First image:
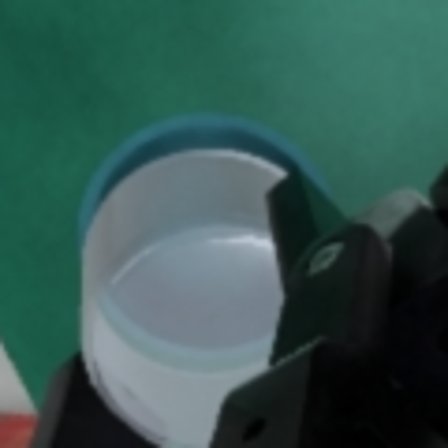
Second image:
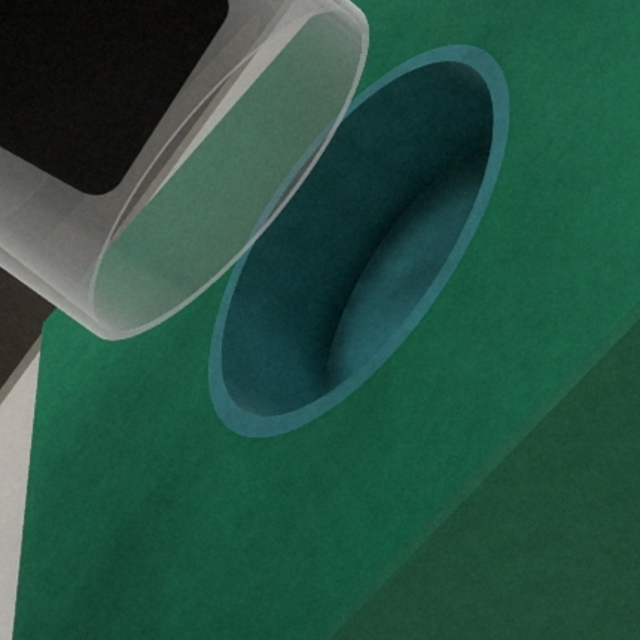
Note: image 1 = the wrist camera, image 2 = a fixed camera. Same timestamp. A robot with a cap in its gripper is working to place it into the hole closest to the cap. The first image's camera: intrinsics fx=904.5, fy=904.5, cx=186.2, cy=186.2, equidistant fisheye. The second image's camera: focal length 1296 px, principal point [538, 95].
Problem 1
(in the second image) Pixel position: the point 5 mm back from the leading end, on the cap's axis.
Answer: [191, 137]
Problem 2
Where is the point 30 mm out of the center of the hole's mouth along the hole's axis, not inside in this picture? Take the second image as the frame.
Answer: [136, 90]
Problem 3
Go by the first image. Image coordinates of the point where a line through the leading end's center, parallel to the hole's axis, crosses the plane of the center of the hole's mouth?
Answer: [209, 234]
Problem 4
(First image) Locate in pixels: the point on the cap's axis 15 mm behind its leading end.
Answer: [215, 312]
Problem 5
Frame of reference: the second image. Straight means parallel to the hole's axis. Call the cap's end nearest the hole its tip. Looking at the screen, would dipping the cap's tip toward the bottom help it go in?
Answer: No
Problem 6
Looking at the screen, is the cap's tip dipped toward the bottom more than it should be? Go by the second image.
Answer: Yes
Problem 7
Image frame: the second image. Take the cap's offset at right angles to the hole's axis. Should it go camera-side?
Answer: Yes.
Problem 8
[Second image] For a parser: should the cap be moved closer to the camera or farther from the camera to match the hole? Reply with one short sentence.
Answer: It should be moved closer to the camera.
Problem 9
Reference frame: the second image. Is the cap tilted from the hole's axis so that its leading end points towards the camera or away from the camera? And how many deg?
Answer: 1 degree towards
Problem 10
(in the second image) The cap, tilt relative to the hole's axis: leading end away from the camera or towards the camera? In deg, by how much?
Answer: 1 degree towards
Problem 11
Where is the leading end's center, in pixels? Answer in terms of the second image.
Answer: [226, 163]
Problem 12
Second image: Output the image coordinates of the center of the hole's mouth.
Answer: [350, 228]
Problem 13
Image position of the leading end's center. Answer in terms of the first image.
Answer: [209, 270]
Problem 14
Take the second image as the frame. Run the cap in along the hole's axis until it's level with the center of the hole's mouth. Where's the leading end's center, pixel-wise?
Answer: [339, 236]
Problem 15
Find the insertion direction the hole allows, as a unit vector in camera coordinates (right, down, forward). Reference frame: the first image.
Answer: [0.03, -0.33, 0.94]
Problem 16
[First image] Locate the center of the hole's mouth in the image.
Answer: [208, 243]
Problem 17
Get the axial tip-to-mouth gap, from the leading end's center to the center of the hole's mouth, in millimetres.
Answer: 16.6
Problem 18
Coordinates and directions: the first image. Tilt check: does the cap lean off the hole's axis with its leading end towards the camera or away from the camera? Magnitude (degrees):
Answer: 3 degrees towards
